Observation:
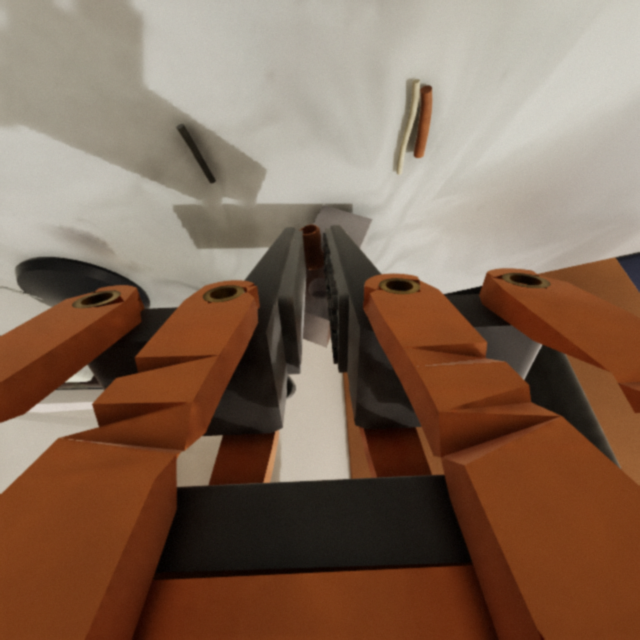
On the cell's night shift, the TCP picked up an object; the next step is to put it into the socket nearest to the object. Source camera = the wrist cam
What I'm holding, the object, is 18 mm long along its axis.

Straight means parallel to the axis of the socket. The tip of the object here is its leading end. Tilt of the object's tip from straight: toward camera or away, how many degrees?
Toward, 13°
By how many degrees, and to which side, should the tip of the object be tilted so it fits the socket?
8° to the left
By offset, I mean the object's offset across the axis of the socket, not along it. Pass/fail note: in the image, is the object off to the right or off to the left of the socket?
Off to the left
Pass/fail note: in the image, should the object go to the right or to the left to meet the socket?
To the right
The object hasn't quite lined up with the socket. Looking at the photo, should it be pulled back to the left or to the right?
It should be pulled back to the right.
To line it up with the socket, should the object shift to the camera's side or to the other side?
the camera's side
